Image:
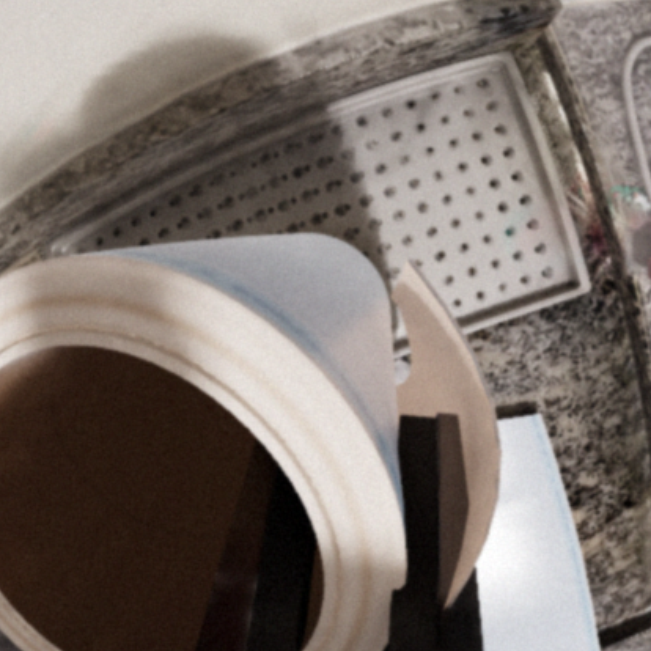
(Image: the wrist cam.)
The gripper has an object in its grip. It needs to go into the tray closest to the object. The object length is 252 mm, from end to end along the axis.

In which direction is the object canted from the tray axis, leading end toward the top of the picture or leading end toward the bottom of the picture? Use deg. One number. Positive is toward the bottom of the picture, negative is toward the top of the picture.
0

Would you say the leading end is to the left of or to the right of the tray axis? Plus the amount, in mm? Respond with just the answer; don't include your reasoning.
right, 8.3 mm

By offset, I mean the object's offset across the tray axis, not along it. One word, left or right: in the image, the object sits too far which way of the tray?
right

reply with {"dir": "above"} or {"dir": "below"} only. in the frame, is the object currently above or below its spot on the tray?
{"dir": "below"}

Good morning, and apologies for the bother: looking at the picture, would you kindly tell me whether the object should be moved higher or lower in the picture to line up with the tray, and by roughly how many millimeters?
Higher, by 39.6 mm

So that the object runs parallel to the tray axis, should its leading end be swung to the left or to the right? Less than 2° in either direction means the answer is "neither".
neither
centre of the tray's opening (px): (297, 254)
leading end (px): (307, 318)
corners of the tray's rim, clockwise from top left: (50, 248), (501, 58), (580, 288), (135, 446)
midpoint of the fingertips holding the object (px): (360, 446)
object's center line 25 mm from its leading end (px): (300, 325)
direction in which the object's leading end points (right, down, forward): [0.02, -0.30, 0.95]

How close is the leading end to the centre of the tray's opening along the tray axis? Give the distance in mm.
Can't tell exactly when looking along the axis: roughly 0 to 30 mm. A look from the side would help.
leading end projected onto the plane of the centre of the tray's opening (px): (311, 314)
